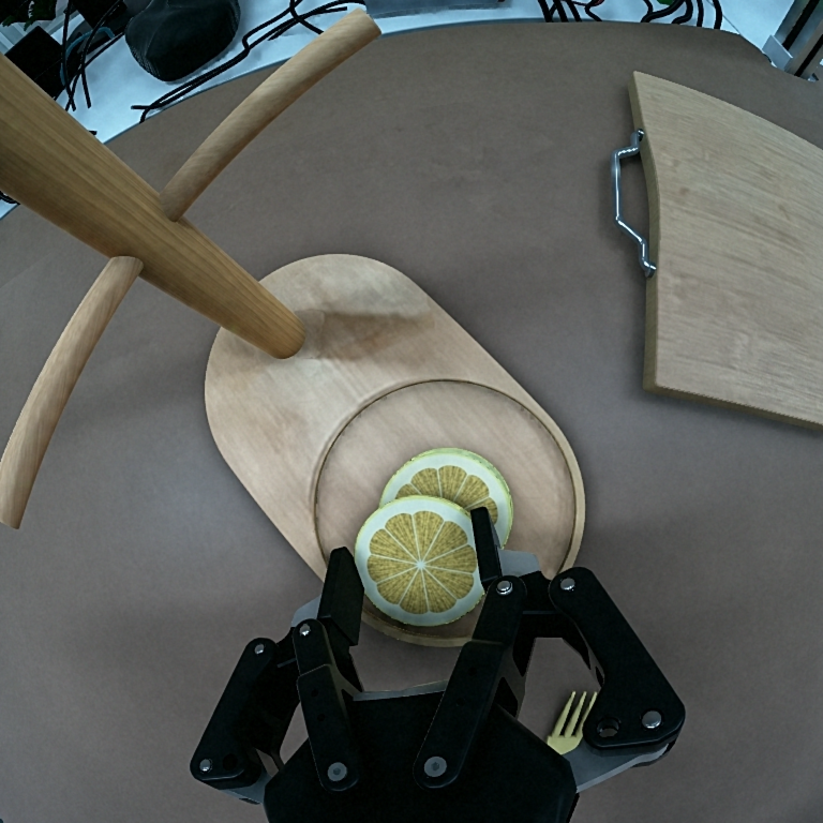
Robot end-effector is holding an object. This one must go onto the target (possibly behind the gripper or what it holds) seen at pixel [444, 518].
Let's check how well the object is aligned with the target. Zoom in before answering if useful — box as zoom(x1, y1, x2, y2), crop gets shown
zoom(290, 350, 650, 710)
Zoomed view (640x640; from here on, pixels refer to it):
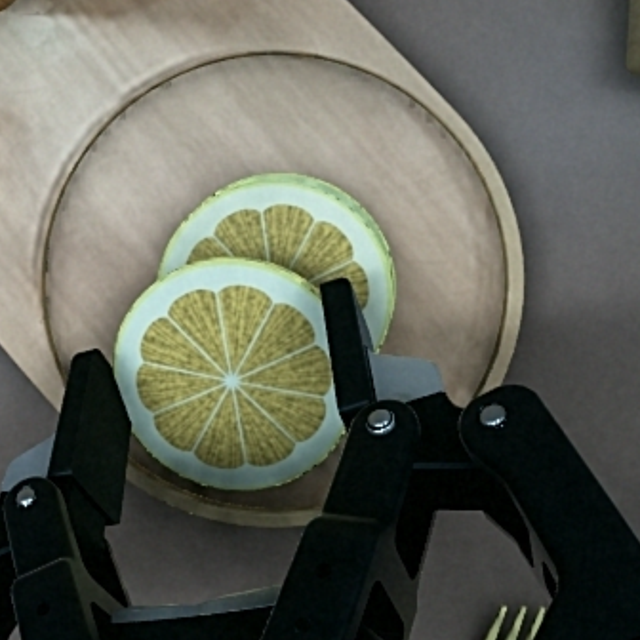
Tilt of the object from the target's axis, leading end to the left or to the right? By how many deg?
Right, 5°
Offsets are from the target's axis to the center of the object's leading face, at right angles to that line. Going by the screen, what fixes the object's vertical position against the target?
Bring it higher
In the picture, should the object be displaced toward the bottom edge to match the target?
No
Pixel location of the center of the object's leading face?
(234, 375)
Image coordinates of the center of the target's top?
(273, 299)
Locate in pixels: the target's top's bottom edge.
(272, 415)
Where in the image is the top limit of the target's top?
(273, 178)
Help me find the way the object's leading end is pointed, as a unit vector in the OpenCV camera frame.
[0.20, 0.02, 0.98]
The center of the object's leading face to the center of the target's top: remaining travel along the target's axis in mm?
Can't tell exactly from nearly end-on: about 0 to 10 mm. A look from the side would help.
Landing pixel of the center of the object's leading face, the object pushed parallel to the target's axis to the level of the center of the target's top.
(237, 369)
